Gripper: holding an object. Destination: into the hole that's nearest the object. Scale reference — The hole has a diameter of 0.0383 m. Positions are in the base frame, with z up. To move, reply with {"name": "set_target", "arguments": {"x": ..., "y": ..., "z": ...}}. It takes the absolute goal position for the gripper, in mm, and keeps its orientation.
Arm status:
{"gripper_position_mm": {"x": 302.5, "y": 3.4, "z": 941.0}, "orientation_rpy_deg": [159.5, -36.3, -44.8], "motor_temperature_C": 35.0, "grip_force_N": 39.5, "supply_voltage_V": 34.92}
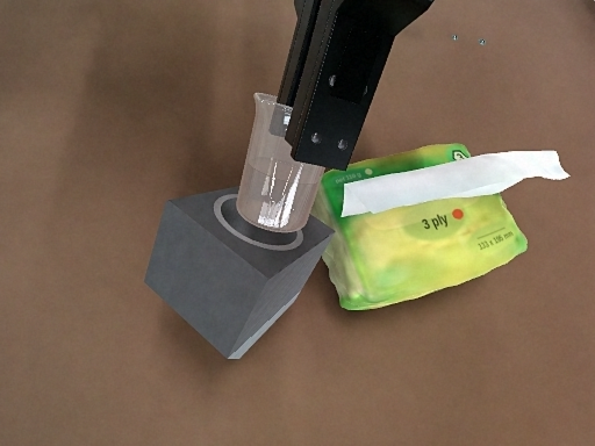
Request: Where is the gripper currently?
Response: {"x": 302.5, "y": 3.4, "z": 941.0}

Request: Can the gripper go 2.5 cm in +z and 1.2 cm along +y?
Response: {"name": "set_target", "arguments": {"x": 302.5, "y": 15.4, "z": 966.0}}

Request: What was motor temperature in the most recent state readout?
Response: 35.0 C
